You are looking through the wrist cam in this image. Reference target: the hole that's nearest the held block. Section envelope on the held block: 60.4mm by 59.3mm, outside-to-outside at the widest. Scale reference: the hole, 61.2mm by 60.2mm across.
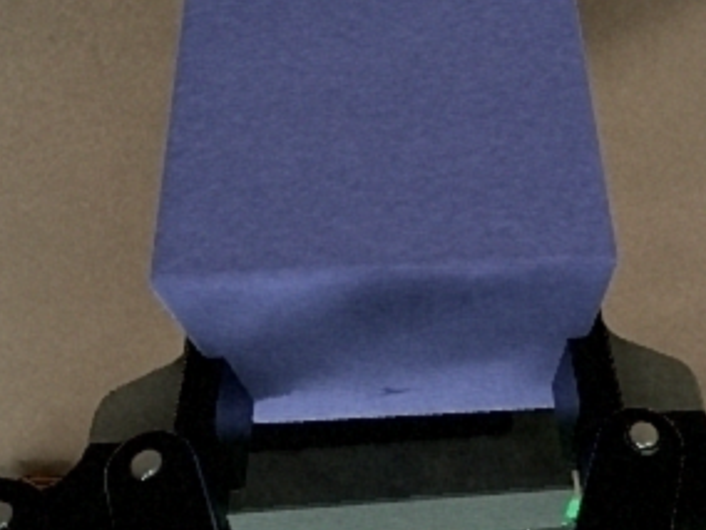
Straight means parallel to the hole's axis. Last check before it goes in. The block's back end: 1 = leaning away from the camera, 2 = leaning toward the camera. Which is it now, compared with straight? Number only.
2
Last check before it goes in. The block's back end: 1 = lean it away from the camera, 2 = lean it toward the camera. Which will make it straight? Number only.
1
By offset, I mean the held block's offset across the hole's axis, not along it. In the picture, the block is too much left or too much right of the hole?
Too much right
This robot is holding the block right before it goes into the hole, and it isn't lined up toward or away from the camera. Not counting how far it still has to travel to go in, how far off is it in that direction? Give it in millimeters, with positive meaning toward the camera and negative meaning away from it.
+3.7 mm
